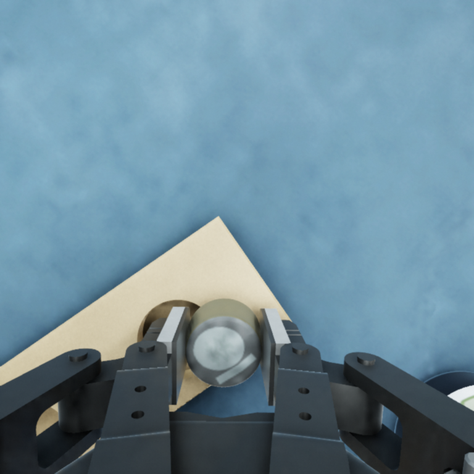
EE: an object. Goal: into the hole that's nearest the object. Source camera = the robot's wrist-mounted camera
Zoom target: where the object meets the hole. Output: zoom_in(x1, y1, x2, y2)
zoom_in(90, 194, 370, 474)
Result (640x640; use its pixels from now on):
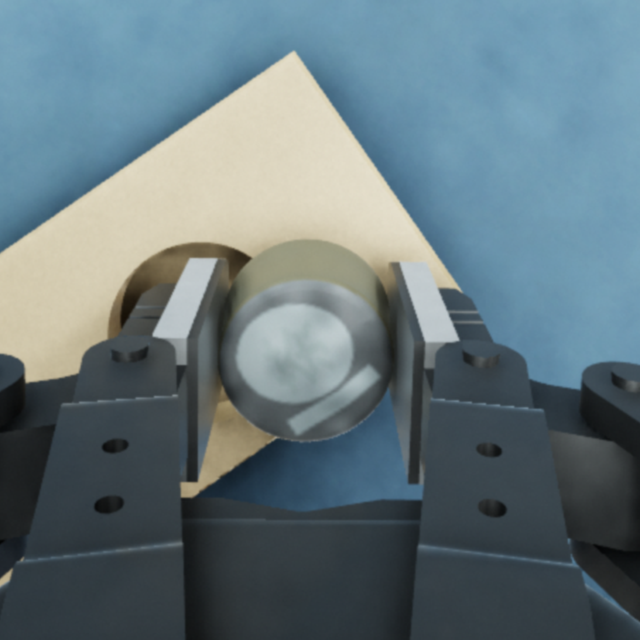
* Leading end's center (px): (307, 317)
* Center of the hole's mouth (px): (199, 333)
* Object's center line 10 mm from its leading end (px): (306, 341)
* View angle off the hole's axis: 17°
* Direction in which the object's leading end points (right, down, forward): [-0.03, -0.16, 0.99]
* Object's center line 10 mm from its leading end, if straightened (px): (307, 332)
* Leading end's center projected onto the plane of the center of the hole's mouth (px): (307, 311)
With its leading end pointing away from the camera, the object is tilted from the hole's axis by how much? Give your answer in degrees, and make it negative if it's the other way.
-9
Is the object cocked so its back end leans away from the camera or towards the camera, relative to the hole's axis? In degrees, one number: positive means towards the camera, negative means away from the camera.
-9
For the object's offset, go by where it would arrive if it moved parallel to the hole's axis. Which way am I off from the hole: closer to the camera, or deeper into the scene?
Closer to the camera.
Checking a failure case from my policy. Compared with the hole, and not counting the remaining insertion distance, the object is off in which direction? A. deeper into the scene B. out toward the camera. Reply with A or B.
B
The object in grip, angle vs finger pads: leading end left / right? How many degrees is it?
0°
